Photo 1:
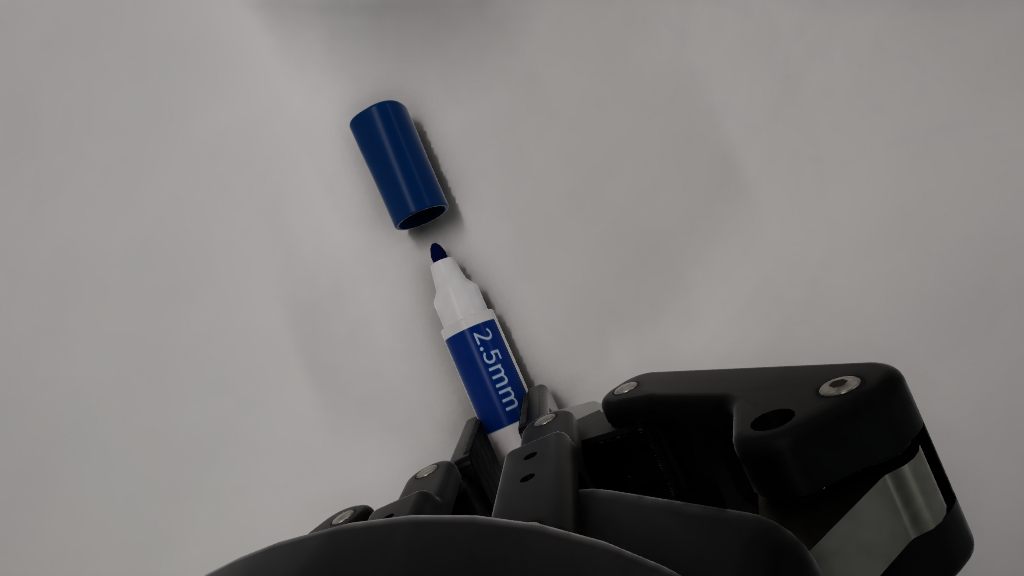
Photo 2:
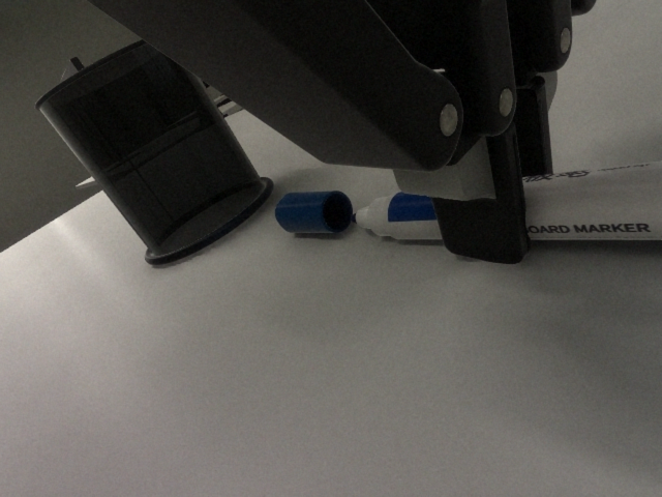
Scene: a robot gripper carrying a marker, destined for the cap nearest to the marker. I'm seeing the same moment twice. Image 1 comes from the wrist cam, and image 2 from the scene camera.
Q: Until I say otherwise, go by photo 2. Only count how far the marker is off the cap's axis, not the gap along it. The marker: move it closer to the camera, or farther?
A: Closer
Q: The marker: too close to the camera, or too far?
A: Too far
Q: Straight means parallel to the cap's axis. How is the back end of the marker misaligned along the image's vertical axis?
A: Tilted up
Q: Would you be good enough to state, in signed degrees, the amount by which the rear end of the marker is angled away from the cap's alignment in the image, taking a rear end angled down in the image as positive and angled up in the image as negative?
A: -2°
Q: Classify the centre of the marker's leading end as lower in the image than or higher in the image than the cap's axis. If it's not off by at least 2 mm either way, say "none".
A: lower
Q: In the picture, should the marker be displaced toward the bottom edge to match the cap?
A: No
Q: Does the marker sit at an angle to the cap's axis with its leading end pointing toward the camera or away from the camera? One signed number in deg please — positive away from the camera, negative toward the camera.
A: 1
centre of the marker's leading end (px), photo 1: (433, 243)
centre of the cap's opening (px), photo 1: (422, 217)
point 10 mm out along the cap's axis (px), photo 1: (436, 250)
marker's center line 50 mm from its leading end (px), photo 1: (504, 408)
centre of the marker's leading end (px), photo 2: (352, 218)
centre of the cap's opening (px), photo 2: (337, 211)
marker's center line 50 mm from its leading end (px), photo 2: (464, 212)
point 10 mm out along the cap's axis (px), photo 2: (354, 211)
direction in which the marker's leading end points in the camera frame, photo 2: [-0.60, -0.02, 0.80]
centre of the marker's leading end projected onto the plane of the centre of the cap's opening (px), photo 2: (339, 218)
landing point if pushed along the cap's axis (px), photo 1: (423, 220)
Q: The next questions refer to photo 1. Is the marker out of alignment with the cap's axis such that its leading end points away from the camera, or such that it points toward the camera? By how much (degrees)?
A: away, 2°
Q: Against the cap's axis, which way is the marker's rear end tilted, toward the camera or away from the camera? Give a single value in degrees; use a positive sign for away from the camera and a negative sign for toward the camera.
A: -2
